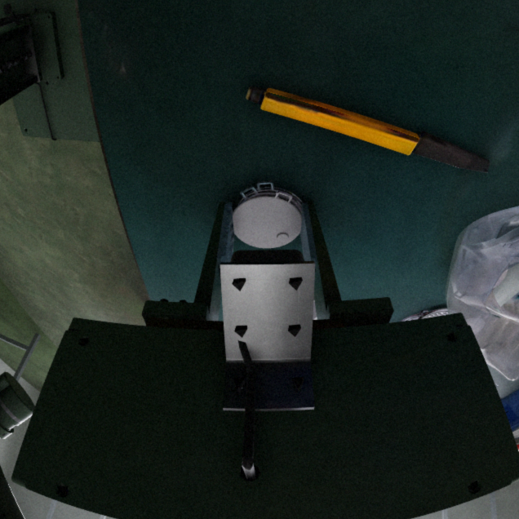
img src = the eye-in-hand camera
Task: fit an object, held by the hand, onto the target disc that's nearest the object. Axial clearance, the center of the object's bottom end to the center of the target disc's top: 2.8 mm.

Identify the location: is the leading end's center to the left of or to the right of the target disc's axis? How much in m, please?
Right, 0.0001 m
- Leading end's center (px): (268, 220)
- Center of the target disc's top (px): (268, 217)

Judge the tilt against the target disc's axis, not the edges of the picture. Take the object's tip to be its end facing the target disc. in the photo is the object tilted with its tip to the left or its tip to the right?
left

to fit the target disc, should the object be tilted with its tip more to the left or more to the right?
right
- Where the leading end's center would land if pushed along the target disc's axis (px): (268, 216)

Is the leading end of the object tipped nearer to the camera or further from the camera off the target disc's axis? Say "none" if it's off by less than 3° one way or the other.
none

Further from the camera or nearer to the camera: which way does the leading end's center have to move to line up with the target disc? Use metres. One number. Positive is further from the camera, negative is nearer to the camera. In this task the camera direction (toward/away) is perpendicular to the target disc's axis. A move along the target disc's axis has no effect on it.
0.0000
